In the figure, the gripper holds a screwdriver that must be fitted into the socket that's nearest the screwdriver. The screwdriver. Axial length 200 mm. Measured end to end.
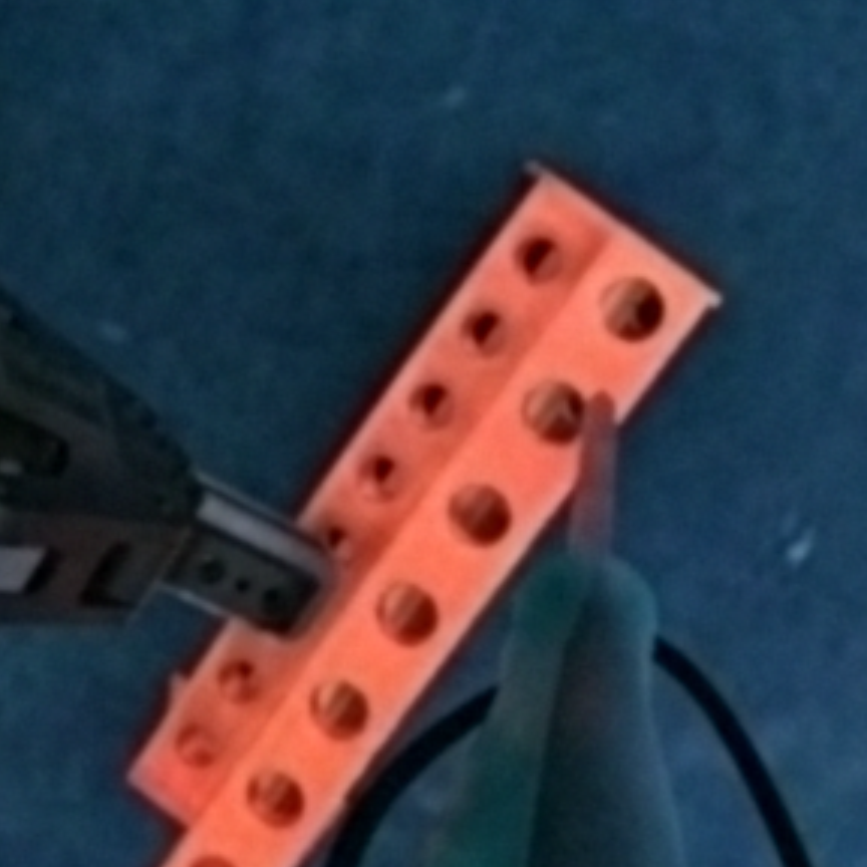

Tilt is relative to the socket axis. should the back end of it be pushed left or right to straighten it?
left

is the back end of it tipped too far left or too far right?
right

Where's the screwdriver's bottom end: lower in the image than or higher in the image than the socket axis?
Lower

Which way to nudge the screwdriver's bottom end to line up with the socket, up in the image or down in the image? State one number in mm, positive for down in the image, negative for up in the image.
-15.6

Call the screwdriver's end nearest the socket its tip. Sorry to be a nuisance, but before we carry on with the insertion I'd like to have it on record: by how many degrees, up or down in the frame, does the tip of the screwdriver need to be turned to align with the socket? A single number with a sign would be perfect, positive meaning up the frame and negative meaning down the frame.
-14°

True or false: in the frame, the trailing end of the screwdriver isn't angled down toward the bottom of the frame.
False
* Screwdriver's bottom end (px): (601, 394)
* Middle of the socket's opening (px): (631, 309)
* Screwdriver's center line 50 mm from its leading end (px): (594, 490)
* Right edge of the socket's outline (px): (664, 309)
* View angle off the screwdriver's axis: 17 deg
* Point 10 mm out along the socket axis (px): (627, 309)
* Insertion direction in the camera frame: [0.10, -0.18, 0.98]

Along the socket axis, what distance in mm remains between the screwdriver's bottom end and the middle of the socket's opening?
Can't tell exactly when looking along the axis: roughly 4 to 33 mm. A side view would help.
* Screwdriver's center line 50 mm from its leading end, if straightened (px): (571, 411)
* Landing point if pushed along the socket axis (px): (607, 390)
